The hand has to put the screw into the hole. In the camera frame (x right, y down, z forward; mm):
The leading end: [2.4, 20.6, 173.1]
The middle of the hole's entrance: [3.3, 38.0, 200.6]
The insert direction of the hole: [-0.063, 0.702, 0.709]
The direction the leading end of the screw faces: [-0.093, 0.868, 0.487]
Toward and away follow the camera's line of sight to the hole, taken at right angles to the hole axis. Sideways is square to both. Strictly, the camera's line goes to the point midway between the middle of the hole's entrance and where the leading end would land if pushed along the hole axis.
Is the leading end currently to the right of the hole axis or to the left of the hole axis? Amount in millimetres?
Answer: left, 2 mm

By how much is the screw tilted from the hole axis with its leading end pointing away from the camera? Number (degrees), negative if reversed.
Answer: -16.0

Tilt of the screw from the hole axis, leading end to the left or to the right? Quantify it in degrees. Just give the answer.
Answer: left, 0.1 deg

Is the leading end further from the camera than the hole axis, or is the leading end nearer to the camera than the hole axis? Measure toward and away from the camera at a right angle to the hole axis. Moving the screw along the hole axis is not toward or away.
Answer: nearer
